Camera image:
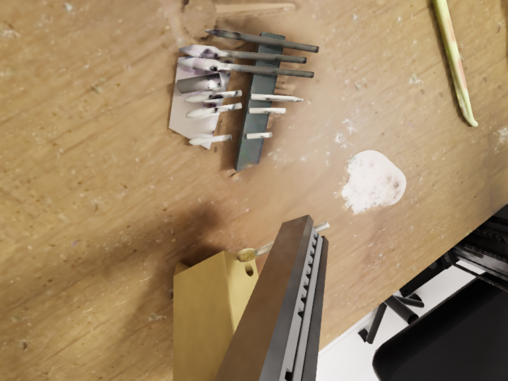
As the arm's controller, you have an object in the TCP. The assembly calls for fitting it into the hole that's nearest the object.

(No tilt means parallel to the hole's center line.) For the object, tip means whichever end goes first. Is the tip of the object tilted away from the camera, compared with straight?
Yes

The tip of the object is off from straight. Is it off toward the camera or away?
away

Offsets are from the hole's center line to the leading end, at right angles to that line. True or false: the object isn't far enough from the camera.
True

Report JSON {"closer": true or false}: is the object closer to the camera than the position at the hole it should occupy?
{"closer": true}

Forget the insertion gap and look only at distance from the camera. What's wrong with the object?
Too close to the camera.

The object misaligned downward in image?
No

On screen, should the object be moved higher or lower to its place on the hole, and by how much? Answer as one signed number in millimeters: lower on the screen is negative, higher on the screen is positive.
-7 mm

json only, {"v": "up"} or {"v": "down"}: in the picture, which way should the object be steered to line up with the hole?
{"v": "down"}

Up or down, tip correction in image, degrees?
Down 3°

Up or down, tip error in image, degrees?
Up 3°
